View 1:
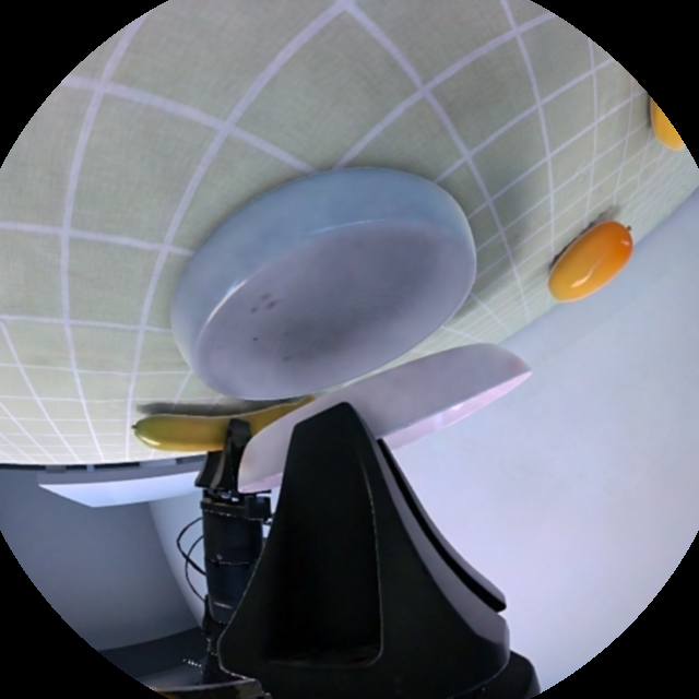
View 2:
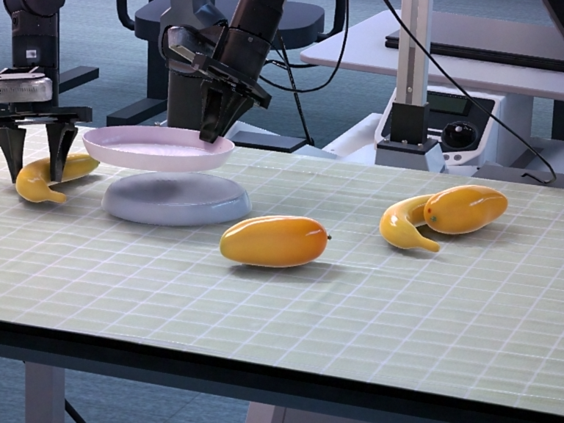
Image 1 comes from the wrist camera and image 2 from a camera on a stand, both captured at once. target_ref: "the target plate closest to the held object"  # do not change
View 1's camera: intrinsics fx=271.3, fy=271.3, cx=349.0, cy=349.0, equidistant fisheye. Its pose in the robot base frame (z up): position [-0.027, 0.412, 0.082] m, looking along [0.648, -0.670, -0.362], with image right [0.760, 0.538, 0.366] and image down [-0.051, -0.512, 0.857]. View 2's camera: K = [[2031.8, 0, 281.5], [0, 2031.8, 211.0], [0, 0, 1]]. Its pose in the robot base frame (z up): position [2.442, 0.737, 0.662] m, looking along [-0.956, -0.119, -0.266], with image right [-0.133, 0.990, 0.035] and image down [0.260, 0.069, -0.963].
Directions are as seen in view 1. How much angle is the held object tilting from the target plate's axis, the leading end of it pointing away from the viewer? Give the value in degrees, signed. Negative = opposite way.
4
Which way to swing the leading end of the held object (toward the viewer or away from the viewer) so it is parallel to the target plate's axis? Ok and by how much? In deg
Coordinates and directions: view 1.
Toward, 4 degrees
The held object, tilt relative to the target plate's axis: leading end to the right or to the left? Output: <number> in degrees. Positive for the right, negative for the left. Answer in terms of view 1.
1
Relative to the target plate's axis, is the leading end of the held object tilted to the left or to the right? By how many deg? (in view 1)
Right, 1 degree
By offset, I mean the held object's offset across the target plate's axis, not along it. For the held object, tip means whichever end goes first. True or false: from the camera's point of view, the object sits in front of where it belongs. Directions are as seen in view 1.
False
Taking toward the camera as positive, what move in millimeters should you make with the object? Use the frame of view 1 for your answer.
29.8 mm
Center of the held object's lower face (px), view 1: x=378, y=414
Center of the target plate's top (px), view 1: x=348, y=342
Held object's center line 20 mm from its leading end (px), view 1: x=390, y=443
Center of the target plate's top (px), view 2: x=177, y=187
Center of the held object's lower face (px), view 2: x=157, y=158
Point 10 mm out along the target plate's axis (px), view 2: x=177, y=179
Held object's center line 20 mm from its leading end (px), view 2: x=158, y=142
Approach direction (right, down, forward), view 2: [-0.03, 0.96, 0.27]
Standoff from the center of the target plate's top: 0.0403 m
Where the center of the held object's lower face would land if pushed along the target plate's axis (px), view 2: x=156, y=190
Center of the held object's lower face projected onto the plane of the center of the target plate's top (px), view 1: x=355, y=358
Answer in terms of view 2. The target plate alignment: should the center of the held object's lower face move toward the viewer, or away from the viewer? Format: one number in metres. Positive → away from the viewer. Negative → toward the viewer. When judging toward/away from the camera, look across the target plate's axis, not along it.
0.0168
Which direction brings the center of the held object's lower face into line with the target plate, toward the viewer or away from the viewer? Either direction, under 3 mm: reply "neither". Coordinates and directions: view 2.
Away
